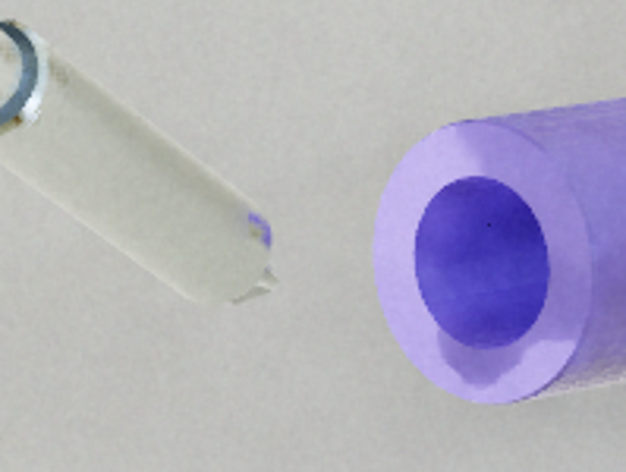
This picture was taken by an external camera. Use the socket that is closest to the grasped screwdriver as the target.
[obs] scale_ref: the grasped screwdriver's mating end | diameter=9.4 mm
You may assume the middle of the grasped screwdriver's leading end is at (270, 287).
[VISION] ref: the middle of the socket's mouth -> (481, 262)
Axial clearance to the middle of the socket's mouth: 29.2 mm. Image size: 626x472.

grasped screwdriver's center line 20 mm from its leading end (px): (178, 218)
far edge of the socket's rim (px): (415, 274)
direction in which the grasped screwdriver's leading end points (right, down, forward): [0.35, 0.36, 0.87]
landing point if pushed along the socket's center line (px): (493, 249)
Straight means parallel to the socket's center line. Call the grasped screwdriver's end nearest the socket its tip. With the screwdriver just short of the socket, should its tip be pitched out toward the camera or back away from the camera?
Out toward the camera
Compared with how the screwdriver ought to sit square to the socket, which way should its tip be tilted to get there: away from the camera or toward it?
Toward it
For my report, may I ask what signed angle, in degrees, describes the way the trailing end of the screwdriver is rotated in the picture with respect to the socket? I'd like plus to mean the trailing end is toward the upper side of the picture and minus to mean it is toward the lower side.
+19.1°
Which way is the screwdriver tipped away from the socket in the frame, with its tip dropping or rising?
dropping
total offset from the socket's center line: 1.8 mm
